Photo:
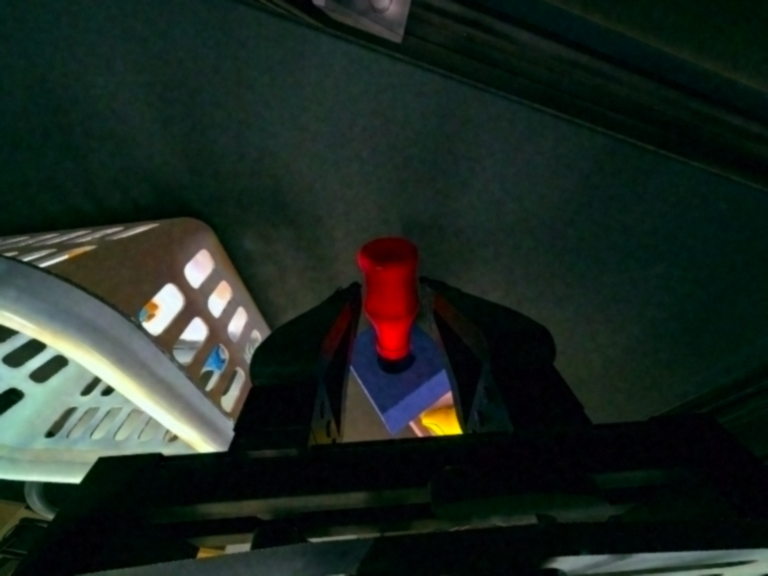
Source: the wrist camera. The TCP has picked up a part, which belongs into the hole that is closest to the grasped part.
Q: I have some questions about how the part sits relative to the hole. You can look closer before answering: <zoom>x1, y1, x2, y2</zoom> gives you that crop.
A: <zoom>310, 210, 520, 420</zoom>
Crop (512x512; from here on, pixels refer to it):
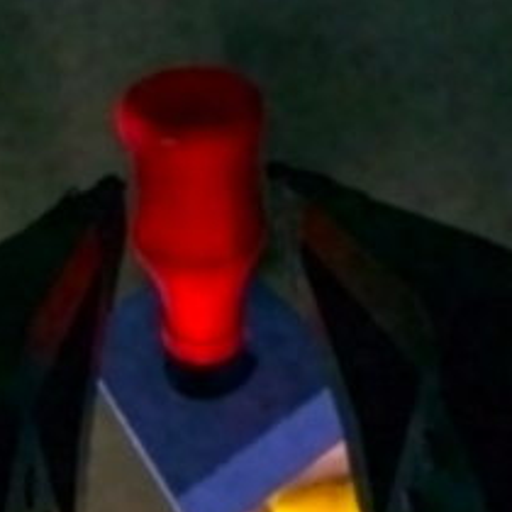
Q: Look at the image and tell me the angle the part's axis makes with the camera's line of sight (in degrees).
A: 41
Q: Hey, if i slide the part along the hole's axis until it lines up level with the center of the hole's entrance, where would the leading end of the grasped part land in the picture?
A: (211, 352)
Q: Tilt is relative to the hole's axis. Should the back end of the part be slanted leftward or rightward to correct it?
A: It should be slanted leftward.
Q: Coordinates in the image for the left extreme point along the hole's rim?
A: (164, 375)
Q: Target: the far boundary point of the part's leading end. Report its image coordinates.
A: (193, 304)
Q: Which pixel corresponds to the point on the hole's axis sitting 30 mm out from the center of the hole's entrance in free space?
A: (183, 286)
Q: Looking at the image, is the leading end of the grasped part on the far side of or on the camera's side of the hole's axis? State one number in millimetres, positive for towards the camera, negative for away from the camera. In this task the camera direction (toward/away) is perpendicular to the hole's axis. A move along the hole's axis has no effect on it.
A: -1.4
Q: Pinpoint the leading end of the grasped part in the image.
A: (204, 333)
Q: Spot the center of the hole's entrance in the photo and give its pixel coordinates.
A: (210, 357)
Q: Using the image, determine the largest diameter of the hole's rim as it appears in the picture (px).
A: 98
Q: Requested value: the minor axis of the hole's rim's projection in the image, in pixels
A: 77
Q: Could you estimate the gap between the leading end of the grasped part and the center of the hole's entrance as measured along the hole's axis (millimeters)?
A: 8.9
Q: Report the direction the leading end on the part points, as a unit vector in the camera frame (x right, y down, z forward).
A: [0.06, 0.80, 0.60]
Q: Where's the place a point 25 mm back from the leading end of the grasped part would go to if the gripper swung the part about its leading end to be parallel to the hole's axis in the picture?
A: (181, 271)
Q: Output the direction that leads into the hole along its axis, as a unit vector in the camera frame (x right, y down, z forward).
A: [0.26, 0.77, 0.58]
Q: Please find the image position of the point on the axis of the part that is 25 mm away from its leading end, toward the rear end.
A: (200, 268)
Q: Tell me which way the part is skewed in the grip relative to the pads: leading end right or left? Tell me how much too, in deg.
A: 1° right
